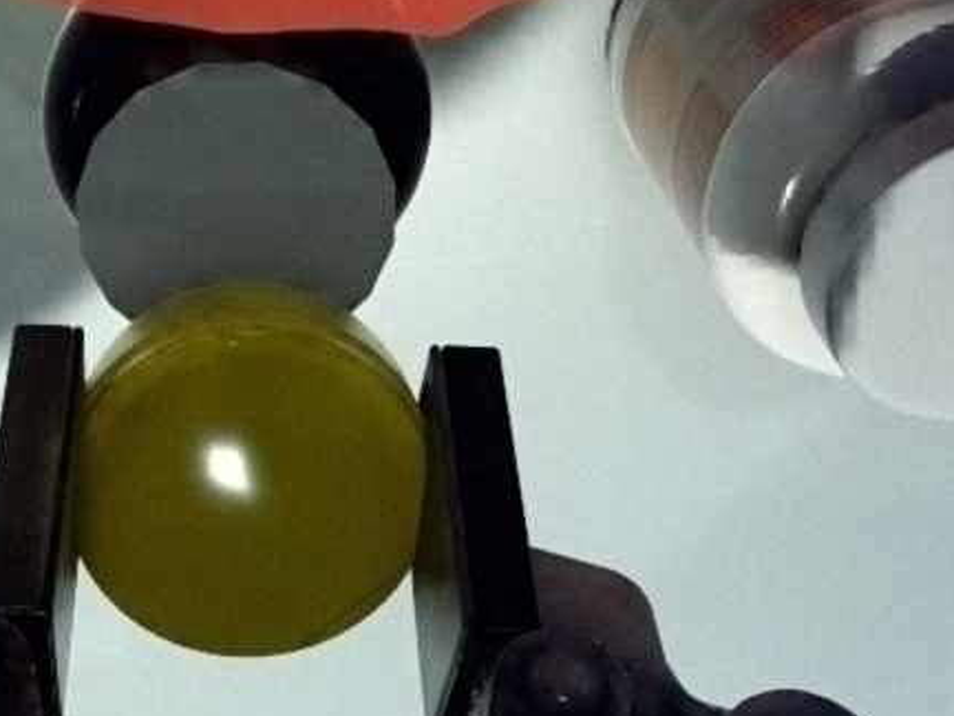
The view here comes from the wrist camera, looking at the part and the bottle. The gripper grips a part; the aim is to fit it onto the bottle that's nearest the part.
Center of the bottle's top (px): [235, 220]
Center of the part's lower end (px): [245, 446]
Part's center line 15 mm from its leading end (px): [249, 505]
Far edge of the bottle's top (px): [236, 361]
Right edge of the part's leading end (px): [417, 443]
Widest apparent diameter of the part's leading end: 344 px
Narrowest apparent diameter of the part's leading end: 311 px
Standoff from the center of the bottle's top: 9.4 mm
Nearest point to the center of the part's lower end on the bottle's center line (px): [235, 256]
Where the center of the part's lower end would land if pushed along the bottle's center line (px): [245, 404]

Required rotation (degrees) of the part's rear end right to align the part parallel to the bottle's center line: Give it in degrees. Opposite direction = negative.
-1

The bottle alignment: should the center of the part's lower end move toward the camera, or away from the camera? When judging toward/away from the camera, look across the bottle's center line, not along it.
Toward

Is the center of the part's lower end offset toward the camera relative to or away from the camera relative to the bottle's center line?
Away

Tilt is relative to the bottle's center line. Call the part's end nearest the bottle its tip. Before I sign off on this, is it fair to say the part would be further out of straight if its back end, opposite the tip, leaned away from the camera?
No

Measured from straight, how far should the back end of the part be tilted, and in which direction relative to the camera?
8°, away from the camera
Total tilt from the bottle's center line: 8 degrees
